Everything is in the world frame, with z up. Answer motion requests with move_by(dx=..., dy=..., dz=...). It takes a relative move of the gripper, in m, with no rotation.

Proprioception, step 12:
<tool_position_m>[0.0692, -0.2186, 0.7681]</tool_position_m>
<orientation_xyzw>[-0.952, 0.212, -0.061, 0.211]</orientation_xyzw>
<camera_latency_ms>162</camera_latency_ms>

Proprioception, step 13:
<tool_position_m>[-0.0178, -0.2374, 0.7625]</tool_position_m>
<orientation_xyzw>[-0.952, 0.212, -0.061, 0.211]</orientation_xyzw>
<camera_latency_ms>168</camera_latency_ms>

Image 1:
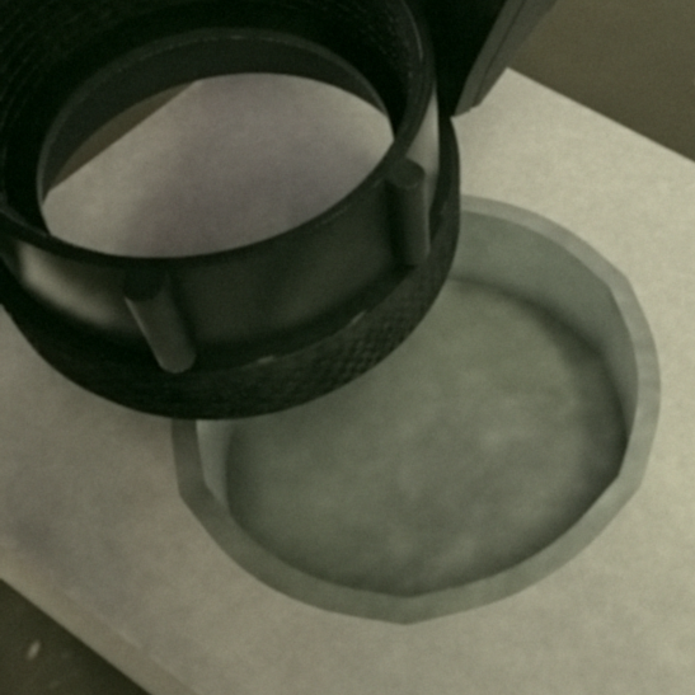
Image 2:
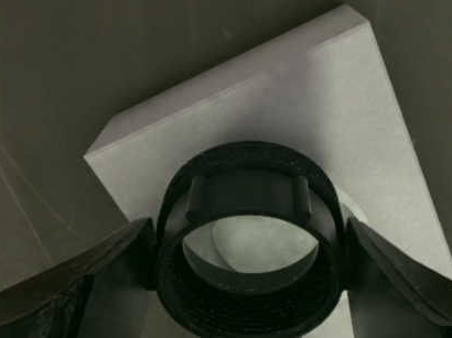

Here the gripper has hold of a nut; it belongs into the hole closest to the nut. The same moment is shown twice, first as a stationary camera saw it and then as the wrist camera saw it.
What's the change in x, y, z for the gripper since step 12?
[-0.0870, -0.0188, -0.0056]
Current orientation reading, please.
[-0.952, 0.212, -0.061, 0.211]
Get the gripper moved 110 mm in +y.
move_by(dx=0.0000, dy=0.1100, dz=0.0000)
